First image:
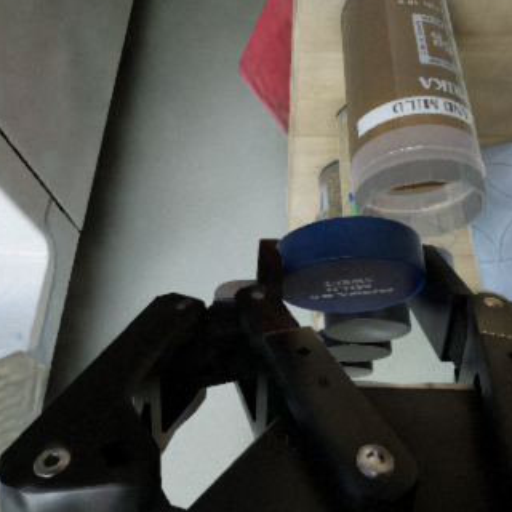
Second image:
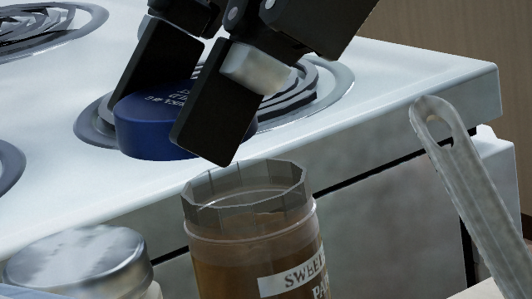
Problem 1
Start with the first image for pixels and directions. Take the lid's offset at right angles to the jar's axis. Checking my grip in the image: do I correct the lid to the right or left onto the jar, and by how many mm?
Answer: Right, 25.6 mm
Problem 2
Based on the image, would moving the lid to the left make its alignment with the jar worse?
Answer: Yes
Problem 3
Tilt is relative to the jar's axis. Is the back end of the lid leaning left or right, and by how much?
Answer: Right, 2°
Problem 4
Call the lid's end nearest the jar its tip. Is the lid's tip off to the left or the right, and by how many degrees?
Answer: The left, 2°
